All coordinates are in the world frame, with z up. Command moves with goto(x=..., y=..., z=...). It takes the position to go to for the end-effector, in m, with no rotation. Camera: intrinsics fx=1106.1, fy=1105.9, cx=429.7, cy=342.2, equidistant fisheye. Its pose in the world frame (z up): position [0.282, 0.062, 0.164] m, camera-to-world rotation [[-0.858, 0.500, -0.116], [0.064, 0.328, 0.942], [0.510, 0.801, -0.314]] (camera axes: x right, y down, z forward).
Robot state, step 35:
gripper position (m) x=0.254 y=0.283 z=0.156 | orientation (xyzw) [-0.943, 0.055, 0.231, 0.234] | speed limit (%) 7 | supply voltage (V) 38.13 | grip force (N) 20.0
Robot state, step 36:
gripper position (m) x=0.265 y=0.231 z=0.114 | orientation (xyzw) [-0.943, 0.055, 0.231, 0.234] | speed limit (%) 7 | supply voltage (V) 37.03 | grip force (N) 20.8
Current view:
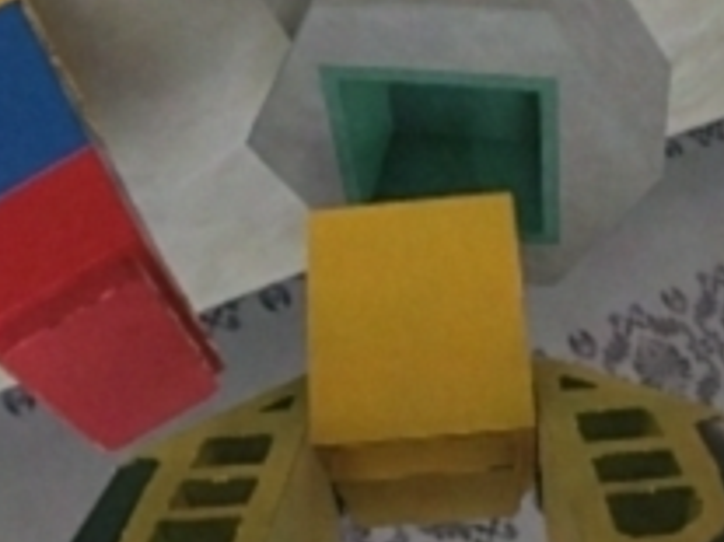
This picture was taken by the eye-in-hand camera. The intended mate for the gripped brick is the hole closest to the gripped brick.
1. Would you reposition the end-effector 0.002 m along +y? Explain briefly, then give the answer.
Now at x=0.265 y=0.231 z=0.114
Move by x=0.000 y=0.002 z=0.000
x: 0.265 + 0.000 = 0.265
y: 0.231 + 0.002 = 0.233
z: 0.114 + 0.000 = 0.114
Answer: goto(x=0.265, y=0.233, z=0.114)
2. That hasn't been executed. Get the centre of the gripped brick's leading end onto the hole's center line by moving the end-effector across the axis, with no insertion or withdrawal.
goto(x=0.265, y=0.233, z=0.114)
